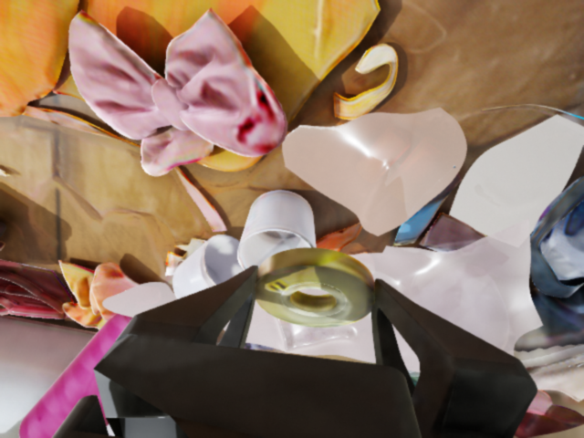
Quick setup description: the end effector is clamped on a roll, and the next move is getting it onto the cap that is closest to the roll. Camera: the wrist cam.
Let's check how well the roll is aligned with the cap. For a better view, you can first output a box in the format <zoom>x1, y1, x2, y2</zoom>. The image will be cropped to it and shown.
<zoom>180, 130, 430, 380</zoom>
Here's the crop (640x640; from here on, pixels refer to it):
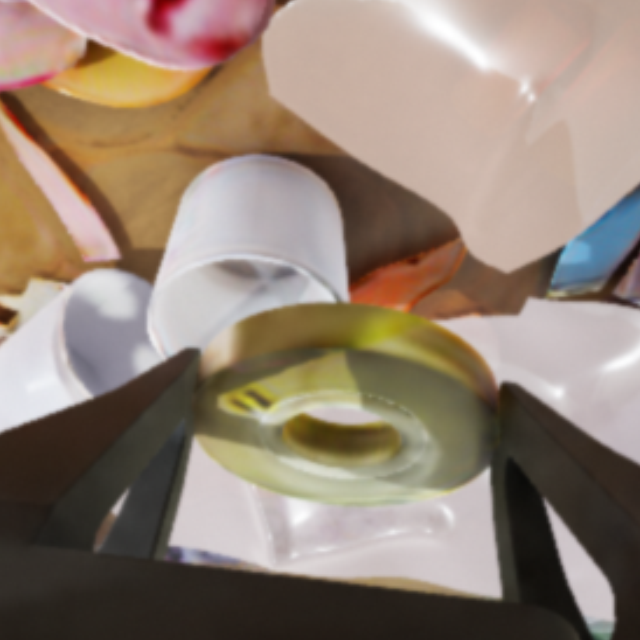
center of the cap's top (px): [248, 331]
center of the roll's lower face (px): [344, 393]
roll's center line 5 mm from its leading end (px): [343, 416]
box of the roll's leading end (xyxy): [197, 300, 497, 465]
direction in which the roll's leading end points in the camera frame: [0.11, -0.73, 0.68]
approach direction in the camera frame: [0.04, -0.64, 0.77]
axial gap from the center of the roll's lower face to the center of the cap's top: 18 mm
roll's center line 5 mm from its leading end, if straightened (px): [345, 414]
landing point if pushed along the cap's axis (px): [343, 326]
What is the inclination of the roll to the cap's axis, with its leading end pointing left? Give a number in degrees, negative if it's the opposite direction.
-4
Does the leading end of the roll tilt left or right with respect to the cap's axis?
right
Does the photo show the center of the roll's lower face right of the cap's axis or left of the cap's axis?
right
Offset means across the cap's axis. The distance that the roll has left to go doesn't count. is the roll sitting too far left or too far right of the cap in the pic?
too far right
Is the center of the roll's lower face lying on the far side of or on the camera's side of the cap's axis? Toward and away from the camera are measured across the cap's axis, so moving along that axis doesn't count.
camera's side
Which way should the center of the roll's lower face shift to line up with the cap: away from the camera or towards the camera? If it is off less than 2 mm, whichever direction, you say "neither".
away
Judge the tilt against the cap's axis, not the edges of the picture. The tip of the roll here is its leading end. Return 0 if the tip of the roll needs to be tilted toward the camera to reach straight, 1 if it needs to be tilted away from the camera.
1
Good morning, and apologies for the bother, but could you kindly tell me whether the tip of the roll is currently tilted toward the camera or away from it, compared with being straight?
Toward
